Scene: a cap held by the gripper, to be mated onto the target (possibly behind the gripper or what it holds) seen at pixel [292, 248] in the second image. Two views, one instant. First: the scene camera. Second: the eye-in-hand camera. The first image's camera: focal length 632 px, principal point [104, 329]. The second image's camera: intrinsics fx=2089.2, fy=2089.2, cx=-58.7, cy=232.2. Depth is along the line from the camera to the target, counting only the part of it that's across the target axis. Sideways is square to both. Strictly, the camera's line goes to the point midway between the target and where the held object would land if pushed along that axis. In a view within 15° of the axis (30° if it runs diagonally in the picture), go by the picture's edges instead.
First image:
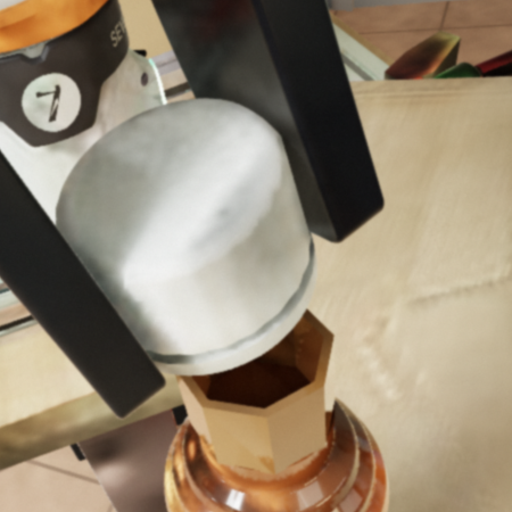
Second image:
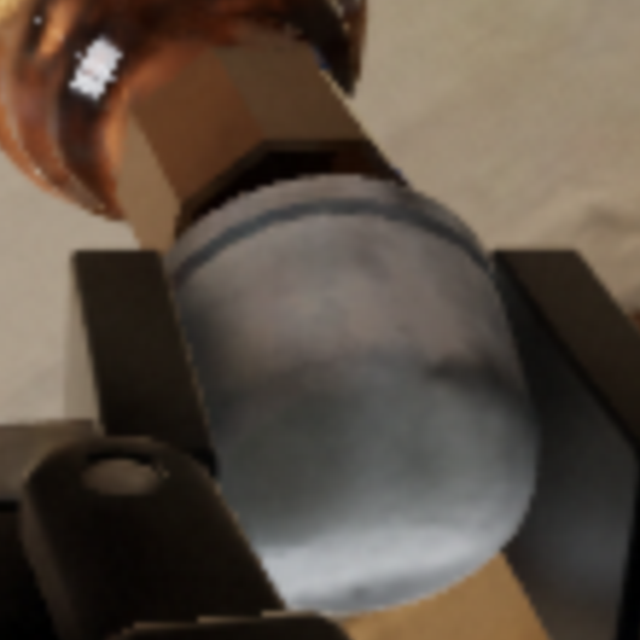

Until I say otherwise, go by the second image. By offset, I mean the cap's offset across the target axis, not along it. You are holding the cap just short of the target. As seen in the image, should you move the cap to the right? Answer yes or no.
Yes
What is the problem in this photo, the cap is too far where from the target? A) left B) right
A
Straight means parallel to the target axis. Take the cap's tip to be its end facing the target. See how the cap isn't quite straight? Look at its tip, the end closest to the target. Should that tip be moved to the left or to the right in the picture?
Left
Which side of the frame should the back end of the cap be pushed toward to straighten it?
Right
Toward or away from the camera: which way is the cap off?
Toward the camera
